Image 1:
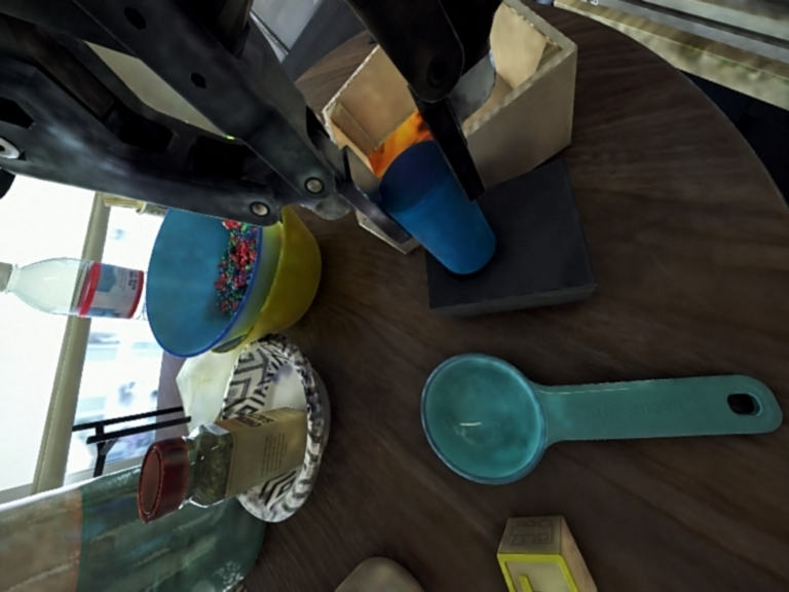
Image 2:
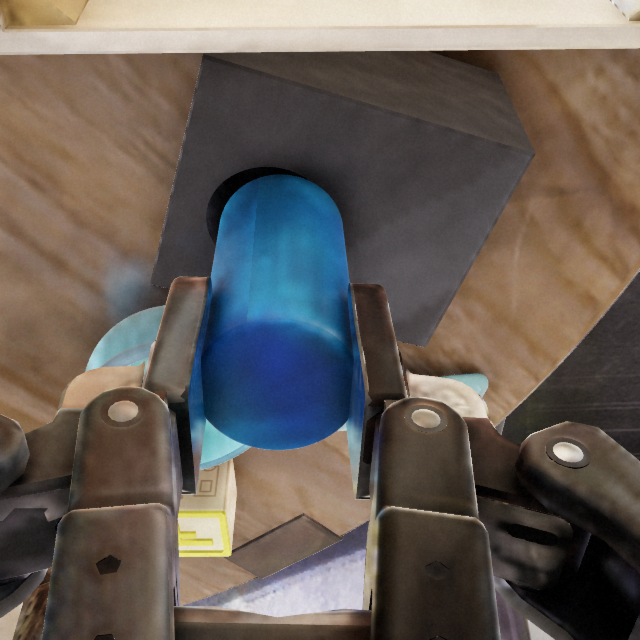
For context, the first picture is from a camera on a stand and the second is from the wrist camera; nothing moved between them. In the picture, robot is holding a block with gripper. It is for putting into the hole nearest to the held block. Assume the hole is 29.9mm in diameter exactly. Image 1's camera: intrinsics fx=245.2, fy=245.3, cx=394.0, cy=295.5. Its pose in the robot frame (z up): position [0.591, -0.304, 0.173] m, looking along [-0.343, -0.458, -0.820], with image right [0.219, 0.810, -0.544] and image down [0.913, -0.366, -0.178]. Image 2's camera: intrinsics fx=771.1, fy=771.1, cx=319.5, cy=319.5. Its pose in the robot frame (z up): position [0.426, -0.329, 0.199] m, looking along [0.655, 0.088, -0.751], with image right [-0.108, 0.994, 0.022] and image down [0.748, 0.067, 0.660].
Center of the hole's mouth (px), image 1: (464, 254)
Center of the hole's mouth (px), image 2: (268, 221)
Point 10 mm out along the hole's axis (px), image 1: (458, 247)

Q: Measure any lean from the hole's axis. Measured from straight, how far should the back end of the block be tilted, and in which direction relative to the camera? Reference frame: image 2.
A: 7°, away from the camera

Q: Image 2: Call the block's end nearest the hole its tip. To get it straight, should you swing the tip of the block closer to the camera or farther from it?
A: closer
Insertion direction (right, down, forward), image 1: [0.54, 0.18, 0.82]
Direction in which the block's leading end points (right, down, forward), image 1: [0.57, 0.29, 0.77]
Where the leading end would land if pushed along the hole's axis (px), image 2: (281, 222)
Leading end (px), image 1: (467, 249)
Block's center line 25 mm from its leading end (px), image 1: (449, 225)
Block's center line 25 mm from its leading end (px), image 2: (280, 285)
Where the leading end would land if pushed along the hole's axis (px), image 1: (469, 251)
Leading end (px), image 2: (281, 230)

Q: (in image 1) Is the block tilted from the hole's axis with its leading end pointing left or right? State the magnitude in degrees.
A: 2° right

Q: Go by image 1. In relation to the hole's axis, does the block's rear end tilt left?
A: Yes
